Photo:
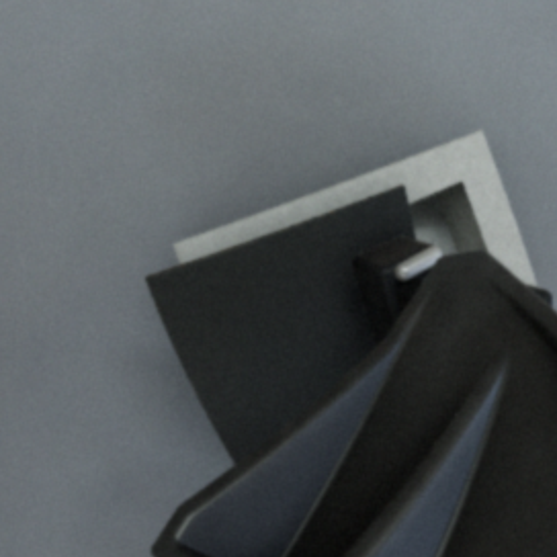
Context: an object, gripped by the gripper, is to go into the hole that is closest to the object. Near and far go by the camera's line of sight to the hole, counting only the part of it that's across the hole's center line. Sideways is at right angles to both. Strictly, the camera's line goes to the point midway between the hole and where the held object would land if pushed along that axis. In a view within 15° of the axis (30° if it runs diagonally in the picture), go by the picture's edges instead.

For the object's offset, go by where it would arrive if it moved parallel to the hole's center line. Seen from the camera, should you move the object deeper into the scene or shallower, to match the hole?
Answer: Deeper
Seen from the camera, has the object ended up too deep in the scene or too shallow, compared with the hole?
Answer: Too shallow
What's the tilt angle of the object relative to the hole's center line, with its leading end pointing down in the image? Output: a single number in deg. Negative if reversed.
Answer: -3
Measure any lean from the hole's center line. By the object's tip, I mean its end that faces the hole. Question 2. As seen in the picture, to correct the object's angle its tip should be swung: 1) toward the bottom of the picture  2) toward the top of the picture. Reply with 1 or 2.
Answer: 1
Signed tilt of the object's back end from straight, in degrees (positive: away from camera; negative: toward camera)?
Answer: +15°
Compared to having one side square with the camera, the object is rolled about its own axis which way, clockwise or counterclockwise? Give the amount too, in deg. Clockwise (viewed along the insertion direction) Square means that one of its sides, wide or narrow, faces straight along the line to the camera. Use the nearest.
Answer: Clockwise, 27°
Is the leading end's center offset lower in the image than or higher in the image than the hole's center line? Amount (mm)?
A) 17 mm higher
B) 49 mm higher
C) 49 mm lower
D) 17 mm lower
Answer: D
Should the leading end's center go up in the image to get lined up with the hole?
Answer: Yes
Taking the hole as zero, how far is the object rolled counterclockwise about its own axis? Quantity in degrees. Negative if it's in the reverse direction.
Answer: -2
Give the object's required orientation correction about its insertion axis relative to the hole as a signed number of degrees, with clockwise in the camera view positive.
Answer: -2°
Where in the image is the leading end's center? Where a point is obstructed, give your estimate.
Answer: (316, 332)
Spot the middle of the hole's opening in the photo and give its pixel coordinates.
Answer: (402, 313)
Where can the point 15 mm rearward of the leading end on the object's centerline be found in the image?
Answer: (342, 354)
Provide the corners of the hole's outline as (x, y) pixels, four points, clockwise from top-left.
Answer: (252, 267), (462, 180), (519, 340), (336, 446)
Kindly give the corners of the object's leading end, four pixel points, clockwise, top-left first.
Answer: (144, 276), (401, 184), (439, 359), (236, 466)
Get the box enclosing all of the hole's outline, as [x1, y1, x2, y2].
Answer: [252, 180, 519, 446]
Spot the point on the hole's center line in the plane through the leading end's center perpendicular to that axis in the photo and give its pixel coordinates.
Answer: (418, 319)
